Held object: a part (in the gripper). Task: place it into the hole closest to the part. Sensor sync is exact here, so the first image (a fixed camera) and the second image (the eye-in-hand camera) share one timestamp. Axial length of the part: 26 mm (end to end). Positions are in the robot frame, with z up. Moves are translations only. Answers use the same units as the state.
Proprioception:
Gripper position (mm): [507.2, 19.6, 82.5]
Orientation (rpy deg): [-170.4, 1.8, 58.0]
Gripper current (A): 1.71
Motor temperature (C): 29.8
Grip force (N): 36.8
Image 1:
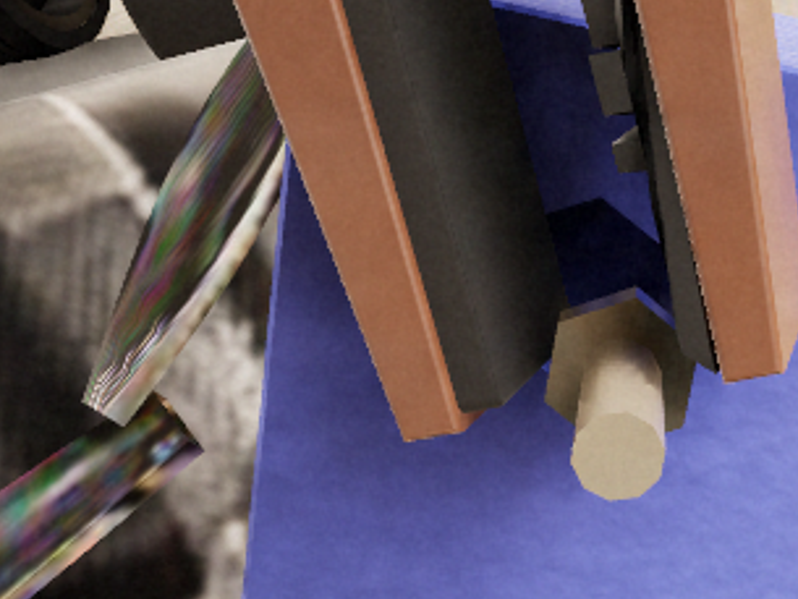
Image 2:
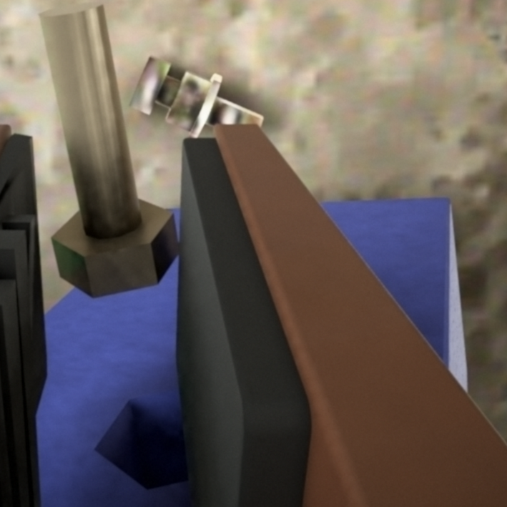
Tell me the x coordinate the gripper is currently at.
507.2
